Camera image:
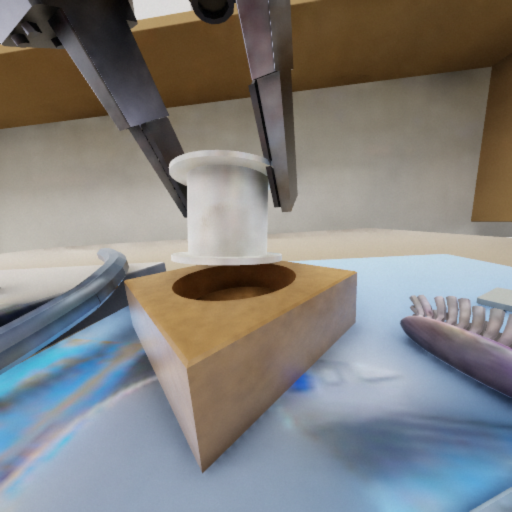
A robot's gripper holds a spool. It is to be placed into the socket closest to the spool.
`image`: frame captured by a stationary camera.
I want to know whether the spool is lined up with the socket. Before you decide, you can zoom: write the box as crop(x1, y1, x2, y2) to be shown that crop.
crop(100, 110, 350, 360)
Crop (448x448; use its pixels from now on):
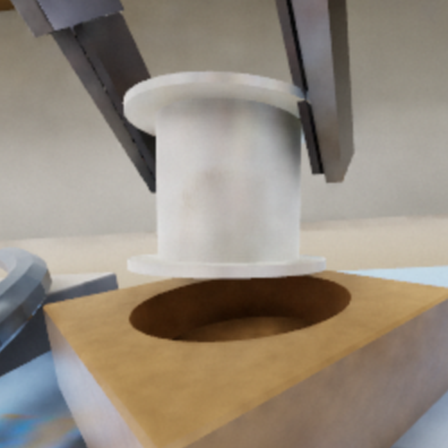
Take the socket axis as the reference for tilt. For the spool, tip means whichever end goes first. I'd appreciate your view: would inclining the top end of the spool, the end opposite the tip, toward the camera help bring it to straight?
Yes
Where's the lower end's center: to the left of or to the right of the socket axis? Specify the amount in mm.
Left, 2.4 mm
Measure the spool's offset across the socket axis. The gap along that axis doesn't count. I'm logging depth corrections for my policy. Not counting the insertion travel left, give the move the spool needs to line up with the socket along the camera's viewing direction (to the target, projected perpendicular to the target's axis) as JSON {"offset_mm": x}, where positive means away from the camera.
{"offset_mm": -10.2}
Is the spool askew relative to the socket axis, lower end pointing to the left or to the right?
Left
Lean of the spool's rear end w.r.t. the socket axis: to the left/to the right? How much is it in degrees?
Right, 5.2°
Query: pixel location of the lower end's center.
(230, 266)
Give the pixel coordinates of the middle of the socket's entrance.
(243, 297)
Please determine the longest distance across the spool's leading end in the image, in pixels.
198 px
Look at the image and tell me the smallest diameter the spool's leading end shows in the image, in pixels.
19 px
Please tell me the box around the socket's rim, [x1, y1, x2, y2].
[128, 274, 350, 342]
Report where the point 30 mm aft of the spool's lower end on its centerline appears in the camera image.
(230, 150)
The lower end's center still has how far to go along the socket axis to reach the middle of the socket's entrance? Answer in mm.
6.2 mm
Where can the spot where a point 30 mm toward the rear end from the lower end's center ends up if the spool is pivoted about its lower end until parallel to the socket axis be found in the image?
(219, 148)
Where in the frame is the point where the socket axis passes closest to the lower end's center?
(241, 272)
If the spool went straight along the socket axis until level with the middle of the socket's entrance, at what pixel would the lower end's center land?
(232, 288)
